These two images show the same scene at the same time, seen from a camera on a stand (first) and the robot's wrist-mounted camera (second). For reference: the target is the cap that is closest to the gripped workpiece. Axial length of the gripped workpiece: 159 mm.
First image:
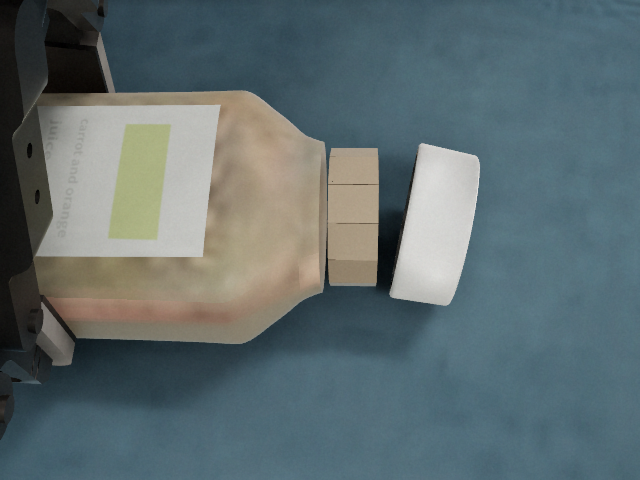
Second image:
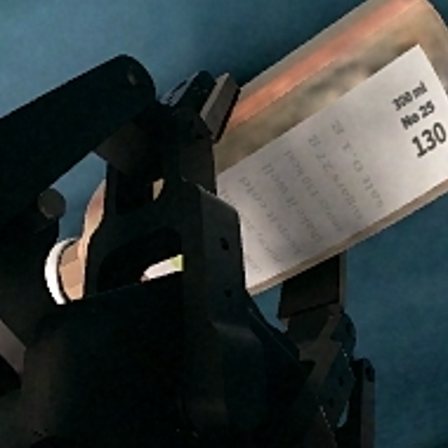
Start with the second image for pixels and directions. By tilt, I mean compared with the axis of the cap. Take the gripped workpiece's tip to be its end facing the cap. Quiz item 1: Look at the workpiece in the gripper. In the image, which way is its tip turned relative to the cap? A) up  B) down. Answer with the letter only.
B

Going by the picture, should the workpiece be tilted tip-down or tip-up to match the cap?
tip-up

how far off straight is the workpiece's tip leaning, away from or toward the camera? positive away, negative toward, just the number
+3.9°

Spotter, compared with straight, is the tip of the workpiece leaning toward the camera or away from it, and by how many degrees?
Away from the camera, 3.9°

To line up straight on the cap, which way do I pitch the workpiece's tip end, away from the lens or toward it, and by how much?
Toward the lens, 3.9°

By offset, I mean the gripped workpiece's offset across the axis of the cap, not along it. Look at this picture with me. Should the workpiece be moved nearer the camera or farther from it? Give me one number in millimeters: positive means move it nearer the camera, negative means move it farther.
-6.2 mm
